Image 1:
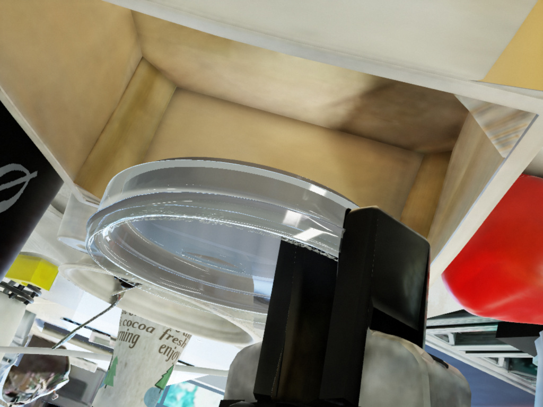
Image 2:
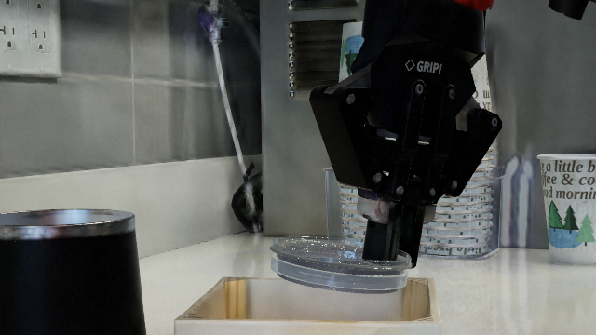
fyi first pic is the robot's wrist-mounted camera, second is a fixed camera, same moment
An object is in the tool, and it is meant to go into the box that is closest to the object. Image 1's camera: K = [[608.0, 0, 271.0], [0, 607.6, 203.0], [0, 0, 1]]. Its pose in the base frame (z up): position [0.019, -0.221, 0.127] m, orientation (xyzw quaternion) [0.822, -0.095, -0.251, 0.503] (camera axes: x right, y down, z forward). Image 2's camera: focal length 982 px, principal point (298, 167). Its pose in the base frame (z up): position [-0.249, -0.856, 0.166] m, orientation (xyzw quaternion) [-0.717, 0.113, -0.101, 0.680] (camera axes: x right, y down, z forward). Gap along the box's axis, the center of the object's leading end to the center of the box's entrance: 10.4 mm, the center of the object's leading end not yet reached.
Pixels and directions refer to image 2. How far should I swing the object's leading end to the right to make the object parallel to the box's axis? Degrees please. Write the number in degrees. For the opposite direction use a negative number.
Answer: 7

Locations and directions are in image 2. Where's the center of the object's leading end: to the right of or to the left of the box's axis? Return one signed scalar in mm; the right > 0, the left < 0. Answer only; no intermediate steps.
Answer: 11.2

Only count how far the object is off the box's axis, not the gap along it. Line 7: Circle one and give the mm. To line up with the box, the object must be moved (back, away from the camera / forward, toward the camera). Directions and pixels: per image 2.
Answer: Back, away from the camera, 2.8 mm

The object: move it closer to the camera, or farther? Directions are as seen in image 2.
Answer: Farther
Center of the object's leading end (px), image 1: (250, 221)
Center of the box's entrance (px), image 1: (223, 172)
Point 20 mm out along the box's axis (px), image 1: (196, 238)
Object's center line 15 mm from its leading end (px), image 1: (238, 274)
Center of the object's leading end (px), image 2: (337, 280)
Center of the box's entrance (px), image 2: (317, 298)
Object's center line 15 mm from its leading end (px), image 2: (341, 253)
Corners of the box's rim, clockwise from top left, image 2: (182, 319), (228, 278), (428, 280), (432, 323)
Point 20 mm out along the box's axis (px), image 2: (317, 262)
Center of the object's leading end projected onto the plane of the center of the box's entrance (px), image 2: (337, 299)
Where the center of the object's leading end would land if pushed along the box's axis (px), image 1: (263, 187)

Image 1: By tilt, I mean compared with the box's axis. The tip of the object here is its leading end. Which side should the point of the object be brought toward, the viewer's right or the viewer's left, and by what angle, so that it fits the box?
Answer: The viewer's right, 7°

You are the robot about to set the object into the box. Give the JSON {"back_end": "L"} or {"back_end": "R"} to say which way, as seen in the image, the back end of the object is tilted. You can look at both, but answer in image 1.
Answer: {"back_end": "R"}

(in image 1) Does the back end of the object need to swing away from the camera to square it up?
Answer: Yes

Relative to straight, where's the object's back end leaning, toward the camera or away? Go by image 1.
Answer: It's leaning toward the camera.
